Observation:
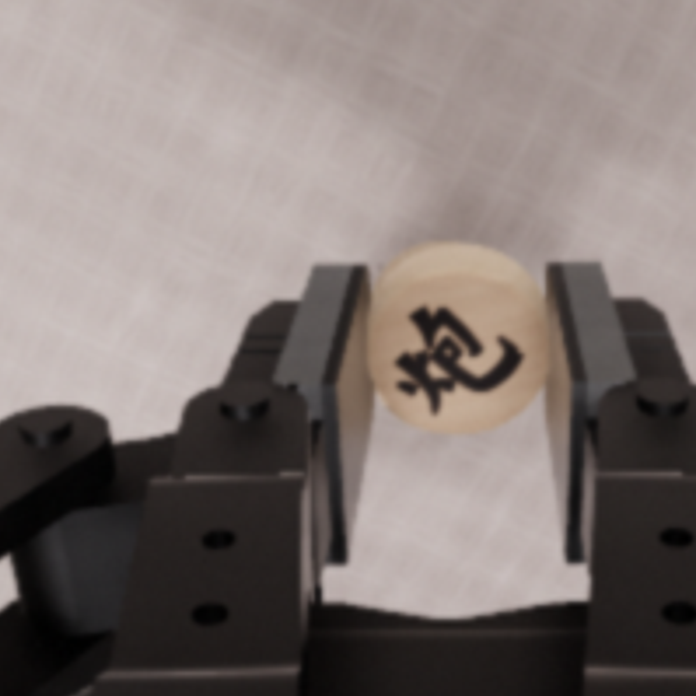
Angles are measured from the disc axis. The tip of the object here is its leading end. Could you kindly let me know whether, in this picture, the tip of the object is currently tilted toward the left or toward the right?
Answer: The tip is tilted toward the right.
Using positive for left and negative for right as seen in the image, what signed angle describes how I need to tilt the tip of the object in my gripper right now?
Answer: 6°
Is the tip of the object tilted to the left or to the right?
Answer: The tip is tilted to the right.
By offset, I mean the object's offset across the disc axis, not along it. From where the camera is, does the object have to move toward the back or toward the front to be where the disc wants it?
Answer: back
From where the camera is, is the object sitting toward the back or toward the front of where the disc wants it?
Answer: front
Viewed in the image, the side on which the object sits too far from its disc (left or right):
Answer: Right
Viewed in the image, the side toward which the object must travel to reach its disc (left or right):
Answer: Left
